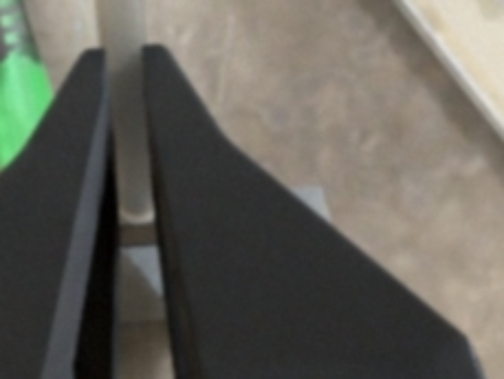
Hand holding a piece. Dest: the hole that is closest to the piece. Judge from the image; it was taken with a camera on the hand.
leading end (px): (139, 223)
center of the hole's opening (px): (142, 235)
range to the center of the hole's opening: 16.5 cm
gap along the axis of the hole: 4 mm
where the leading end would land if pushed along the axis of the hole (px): (142, 244)

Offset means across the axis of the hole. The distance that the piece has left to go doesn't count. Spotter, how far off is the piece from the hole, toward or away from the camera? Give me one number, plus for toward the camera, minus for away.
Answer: +2 mm

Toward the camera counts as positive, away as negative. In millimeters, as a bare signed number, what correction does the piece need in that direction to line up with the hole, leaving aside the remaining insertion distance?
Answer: -2

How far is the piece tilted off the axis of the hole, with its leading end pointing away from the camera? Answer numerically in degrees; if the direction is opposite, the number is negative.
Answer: 1

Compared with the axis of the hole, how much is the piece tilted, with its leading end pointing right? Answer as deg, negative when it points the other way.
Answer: -1
